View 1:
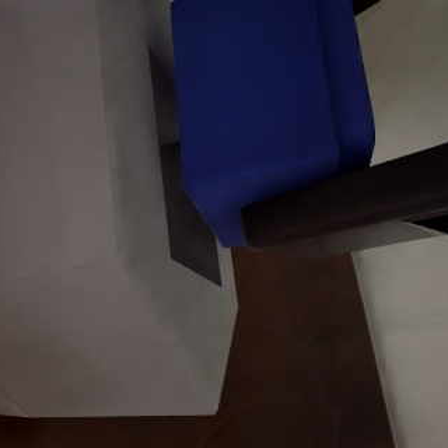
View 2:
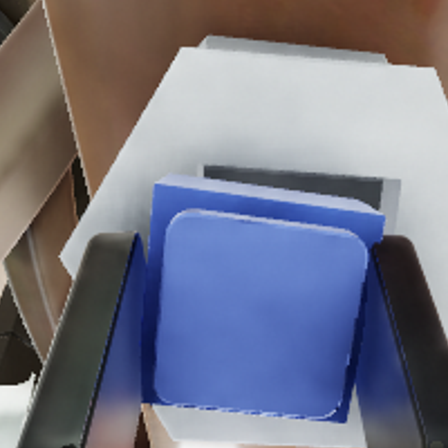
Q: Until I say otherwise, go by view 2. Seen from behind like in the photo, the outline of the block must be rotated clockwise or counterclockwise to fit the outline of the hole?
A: counterclockwise

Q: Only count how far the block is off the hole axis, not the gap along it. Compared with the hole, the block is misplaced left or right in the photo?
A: Left

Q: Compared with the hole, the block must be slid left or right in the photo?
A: Right

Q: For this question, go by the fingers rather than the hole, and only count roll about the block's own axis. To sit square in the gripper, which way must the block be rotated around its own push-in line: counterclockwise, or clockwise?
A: It must be rotated counterclockwise, by 6 degrees.

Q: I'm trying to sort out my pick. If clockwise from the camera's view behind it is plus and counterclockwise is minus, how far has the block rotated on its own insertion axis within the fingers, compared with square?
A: 6°

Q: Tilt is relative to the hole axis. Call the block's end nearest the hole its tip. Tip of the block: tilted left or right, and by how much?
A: Left by 2°

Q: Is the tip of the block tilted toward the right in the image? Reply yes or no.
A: no

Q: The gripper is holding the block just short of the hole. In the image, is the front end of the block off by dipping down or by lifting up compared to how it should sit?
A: down

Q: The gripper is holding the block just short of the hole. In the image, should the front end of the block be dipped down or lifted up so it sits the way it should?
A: up
